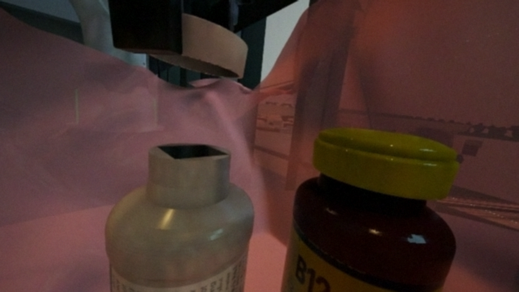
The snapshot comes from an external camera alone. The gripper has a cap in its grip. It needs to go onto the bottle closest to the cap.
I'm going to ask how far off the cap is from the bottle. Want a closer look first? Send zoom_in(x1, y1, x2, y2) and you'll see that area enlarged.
zoom_in(70, 0, 280, 210)
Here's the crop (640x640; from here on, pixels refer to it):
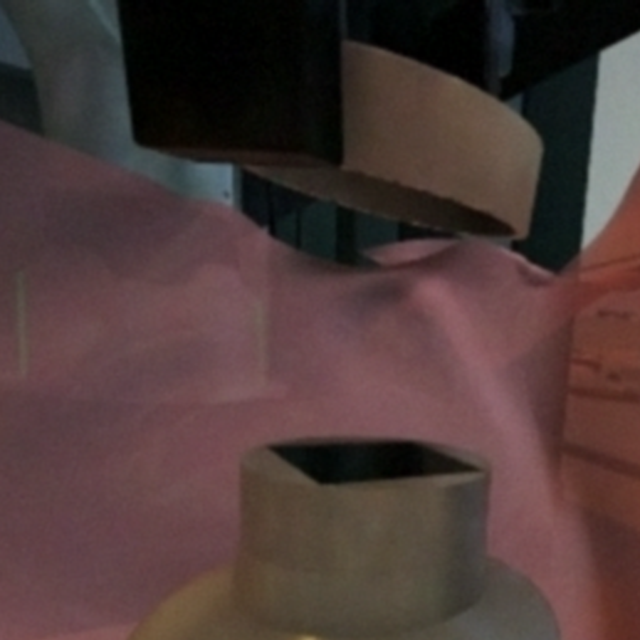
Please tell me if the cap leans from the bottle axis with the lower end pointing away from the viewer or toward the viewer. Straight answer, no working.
away
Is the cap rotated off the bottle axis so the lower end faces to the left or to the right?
left
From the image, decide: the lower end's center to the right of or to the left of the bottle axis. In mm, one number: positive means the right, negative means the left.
0.5
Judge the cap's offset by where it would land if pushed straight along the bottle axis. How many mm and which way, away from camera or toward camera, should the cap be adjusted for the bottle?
12.2 mm toward the camera.
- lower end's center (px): (392, 203)
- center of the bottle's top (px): (375, 458)
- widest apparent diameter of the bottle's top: 252 px
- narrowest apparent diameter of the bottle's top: 53 px
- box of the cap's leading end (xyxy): [230, 151, 527, 239]
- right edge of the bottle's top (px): (491, 462)
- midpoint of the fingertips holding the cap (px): (362, 206)
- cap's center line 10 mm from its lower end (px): (402, 127)
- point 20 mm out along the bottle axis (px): (383, 303)
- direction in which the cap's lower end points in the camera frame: [-0.20, 0.96, 0.21]
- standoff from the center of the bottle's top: 34.4 mm
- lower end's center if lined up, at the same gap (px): (389, 181)
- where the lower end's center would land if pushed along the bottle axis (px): (380, 440)
